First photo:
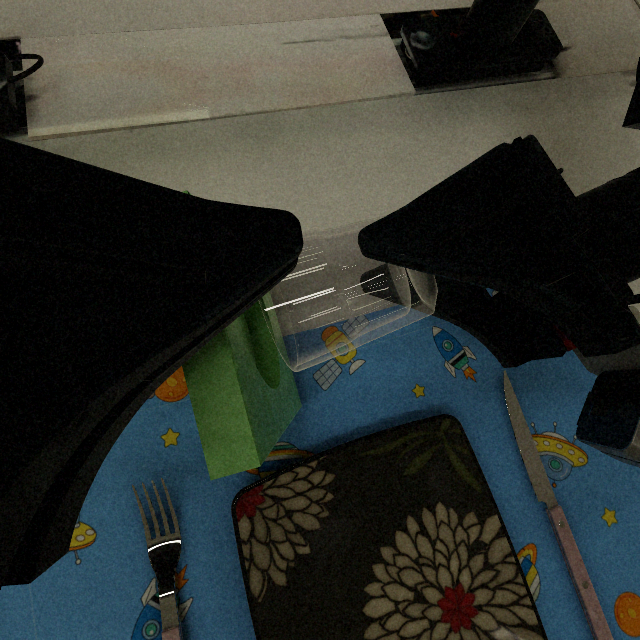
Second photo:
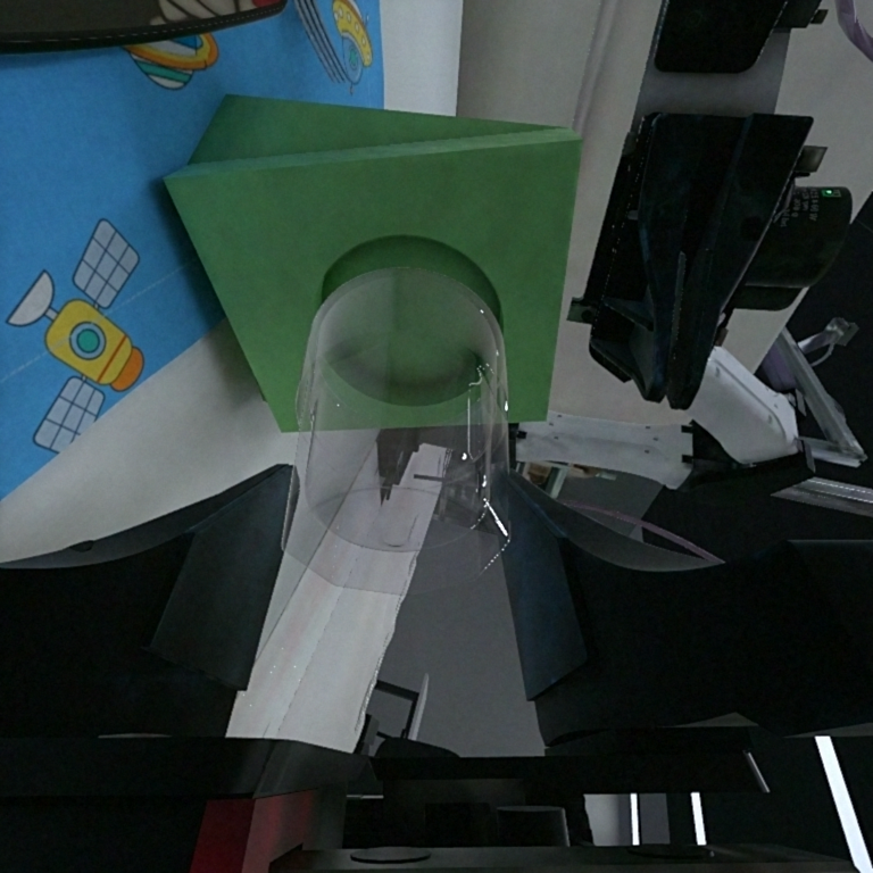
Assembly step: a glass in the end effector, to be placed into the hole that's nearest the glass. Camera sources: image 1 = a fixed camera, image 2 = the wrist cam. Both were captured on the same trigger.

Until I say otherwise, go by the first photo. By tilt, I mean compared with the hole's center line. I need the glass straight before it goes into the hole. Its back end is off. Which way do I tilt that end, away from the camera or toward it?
Away from the camera.

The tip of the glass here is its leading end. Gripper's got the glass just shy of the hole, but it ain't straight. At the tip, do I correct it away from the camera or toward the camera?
Toward

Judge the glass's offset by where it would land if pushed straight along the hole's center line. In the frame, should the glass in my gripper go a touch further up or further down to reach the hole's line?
down

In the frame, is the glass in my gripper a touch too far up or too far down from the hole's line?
up

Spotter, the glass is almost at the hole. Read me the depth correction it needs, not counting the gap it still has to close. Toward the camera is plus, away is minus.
+1 mm

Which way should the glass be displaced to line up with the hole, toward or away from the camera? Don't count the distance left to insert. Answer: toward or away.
toward

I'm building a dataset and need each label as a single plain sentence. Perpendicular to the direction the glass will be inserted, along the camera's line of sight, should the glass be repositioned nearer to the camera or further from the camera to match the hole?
It should be repositioned nearer to the camera.
